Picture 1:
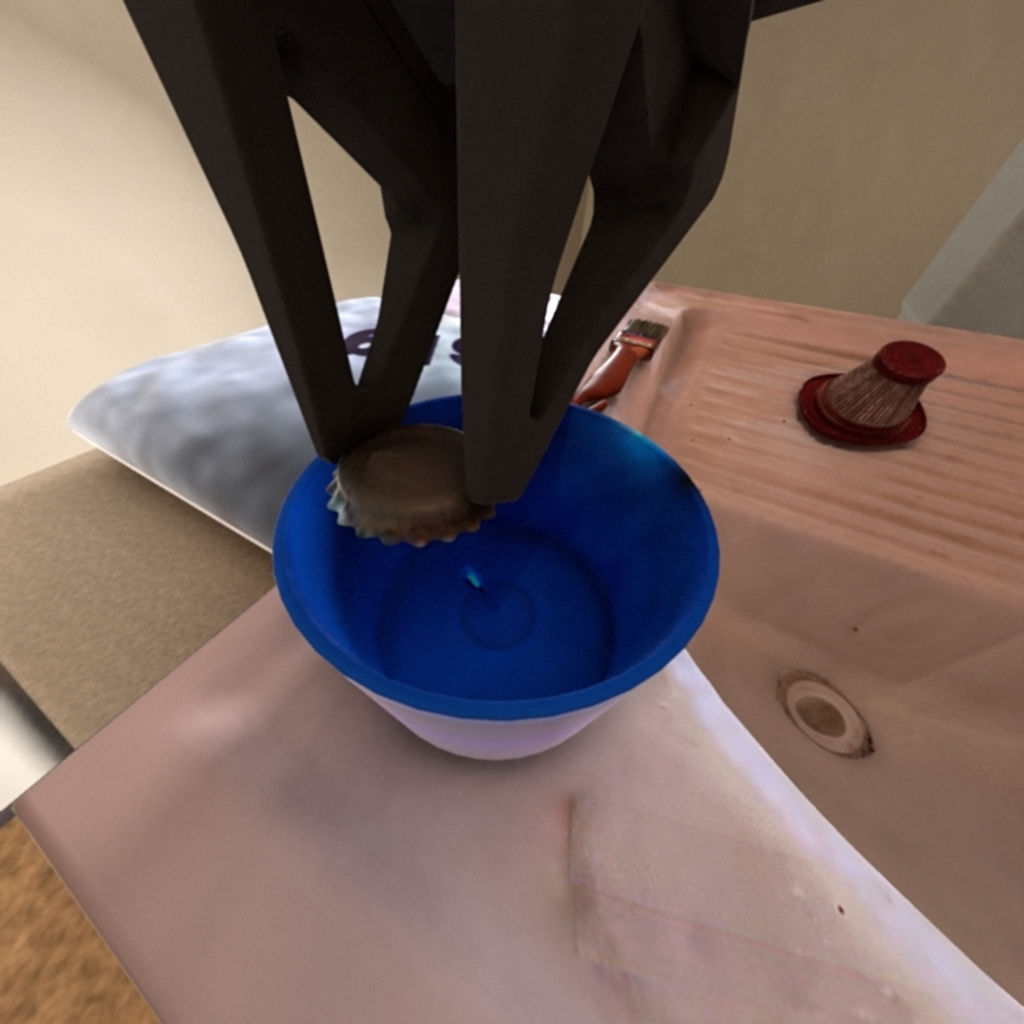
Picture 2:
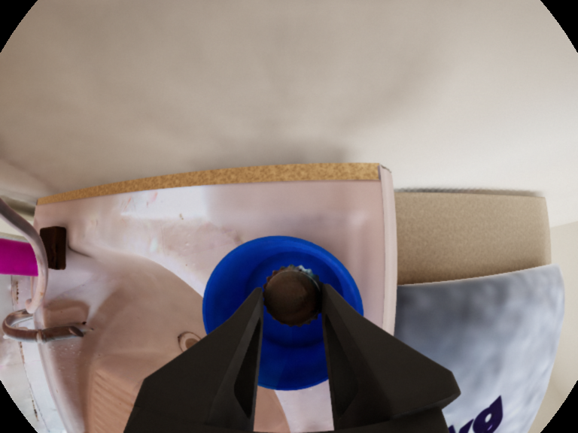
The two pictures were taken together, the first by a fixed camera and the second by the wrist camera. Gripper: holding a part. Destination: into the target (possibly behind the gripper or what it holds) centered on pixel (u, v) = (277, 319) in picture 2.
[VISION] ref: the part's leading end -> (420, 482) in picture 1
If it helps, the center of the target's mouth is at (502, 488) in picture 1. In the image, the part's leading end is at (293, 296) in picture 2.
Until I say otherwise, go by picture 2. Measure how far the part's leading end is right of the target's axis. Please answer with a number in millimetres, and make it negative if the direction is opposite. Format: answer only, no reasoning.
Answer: 10.4
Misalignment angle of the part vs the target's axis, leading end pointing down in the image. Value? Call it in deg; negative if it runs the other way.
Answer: -4.0
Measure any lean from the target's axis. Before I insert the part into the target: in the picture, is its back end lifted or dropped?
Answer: Dropped
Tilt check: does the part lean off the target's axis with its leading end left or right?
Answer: right
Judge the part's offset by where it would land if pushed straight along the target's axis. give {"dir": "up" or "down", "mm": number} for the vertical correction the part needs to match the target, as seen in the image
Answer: {"dir": "down", "mm": 15.2}
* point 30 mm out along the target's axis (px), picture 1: (506, 357)
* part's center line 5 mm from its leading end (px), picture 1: (418, 461)
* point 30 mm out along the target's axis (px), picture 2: (262, 336)
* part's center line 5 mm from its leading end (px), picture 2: (291, 299)
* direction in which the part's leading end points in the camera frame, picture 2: [0.19, 0.11, 0.98]
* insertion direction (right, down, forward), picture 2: [0.16, 0.18, 0.97]
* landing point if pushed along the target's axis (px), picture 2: (295, 294)
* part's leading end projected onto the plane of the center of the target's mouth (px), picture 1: (426, 513)
